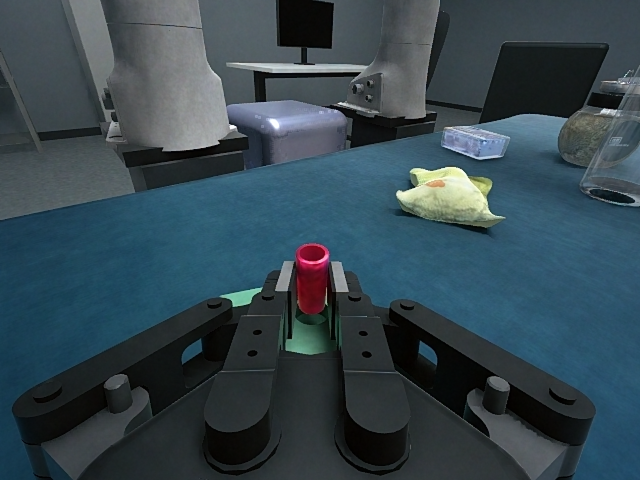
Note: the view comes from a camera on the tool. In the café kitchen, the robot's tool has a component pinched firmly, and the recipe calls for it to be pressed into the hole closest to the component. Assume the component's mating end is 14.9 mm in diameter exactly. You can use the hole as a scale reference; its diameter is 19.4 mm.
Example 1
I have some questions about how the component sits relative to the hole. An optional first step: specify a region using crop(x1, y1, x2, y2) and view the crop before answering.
crop(240, 220, 370, 350)
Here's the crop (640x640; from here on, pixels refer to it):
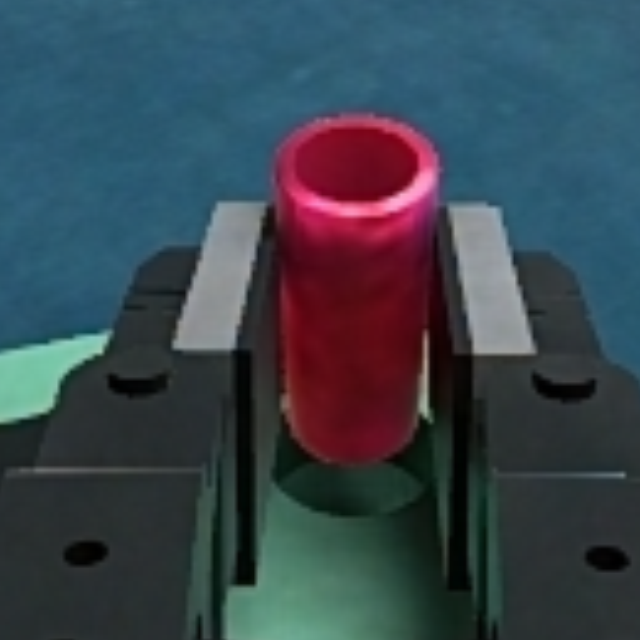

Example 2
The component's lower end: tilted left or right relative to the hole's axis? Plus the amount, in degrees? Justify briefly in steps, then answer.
Lower end at (353, 418)
30 mm back along its center line: (355, 207)
If it were straight, that would be at (360, 196)
The difference has a component of 4.6 px left
At about 10.06 px/mm, that's 4.6 / 10.06 = 0.5 mm
Its back end leans asin(0.5 / 30) = 1° that way, so its lower end points right
=> right, 1 degree

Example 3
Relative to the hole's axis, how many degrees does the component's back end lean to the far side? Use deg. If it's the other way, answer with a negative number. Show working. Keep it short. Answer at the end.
If it were straight, the component would be seen about 46° from end-on
It's seen about 43° from end-on
Its back end leans 46 - 43 = 3° to the near side, so its lower end points to the far side
=> -3

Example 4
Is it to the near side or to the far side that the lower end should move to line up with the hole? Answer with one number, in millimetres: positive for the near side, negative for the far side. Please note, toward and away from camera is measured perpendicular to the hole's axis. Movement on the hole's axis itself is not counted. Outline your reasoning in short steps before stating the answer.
Lower end at (353, 418), hole at (352, 449)
Gap along the axis ≈ 2.0 mm
Pushed straight in, it lands at (353, 431)
Its miss has a component of 18.3 px to the far side
Scale that way ≈ 6.5 px/mm
Offset = 18.3 / 6.5 = 2.8 mm
=> 2.8

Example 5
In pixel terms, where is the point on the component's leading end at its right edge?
(419, 419)

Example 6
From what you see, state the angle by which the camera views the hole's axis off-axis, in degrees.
45 degrees

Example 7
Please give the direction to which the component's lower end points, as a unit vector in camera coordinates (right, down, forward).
[-0.02, 0.82, 0.58]

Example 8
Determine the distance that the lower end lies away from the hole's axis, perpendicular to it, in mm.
2.8 mm
